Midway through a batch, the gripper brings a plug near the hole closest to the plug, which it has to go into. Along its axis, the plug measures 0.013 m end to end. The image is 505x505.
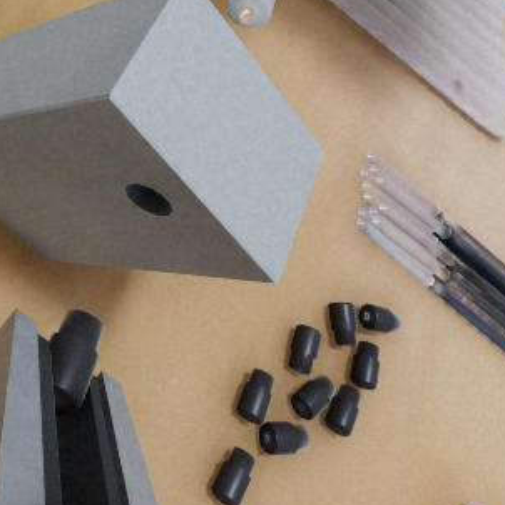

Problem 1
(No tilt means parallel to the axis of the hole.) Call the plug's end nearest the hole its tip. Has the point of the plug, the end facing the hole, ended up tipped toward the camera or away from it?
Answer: Away from it
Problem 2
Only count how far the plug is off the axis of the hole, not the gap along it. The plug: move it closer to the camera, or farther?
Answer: Farther
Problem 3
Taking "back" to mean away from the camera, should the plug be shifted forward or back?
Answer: back
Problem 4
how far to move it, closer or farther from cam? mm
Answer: farther, 2 mm
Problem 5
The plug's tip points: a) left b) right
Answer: a
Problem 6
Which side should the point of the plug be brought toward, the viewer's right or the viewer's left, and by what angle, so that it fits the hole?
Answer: The viewer's right, 5°
